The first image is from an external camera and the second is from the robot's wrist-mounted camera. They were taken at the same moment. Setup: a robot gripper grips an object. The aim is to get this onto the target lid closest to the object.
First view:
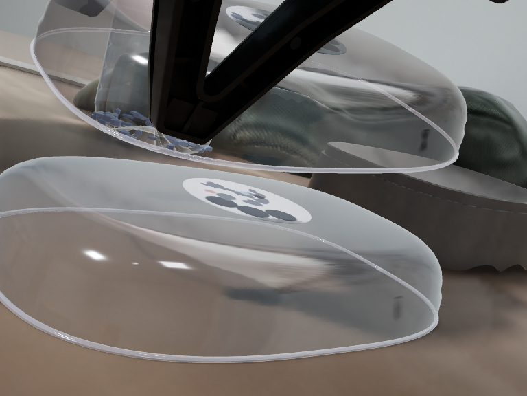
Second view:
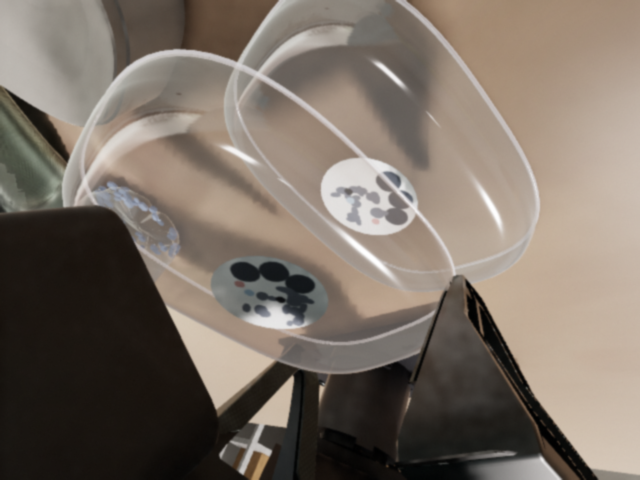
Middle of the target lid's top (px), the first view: (246, 198)
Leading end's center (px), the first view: (264, 97)
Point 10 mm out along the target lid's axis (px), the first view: (256, 165)
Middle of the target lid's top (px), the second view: (367, 200)
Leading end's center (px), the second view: (282, 247)
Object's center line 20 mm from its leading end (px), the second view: (270, 291)
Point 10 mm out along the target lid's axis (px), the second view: (359, 218)
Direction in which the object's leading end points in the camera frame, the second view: [0.11, -0.69, 0.71]
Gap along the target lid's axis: 2.77 cm
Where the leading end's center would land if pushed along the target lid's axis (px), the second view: (309, 199)
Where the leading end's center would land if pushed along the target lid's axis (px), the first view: (242, 180)
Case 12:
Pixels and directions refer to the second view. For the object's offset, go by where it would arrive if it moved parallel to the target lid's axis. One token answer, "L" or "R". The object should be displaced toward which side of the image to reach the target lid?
R
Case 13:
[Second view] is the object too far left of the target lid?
yes
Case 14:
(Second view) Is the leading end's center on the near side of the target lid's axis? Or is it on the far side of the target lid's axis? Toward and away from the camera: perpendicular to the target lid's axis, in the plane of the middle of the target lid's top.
Far side
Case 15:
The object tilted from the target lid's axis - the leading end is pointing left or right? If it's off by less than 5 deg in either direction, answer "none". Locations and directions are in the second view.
Left
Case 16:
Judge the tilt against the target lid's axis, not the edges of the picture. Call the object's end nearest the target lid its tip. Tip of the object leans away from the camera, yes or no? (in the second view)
Yes
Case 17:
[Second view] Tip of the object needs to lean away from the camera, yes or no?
No
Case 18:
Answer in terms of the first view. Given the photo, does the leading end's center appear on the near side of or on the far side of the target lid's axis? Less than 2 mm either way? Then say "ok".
Far side
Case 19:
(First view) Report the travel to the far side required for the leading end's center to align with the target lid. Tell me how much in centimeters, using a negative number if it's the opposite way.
-2.47
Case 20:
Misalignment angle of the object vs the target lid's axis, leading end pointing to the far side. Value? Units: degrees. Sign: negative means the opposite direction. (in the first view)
15
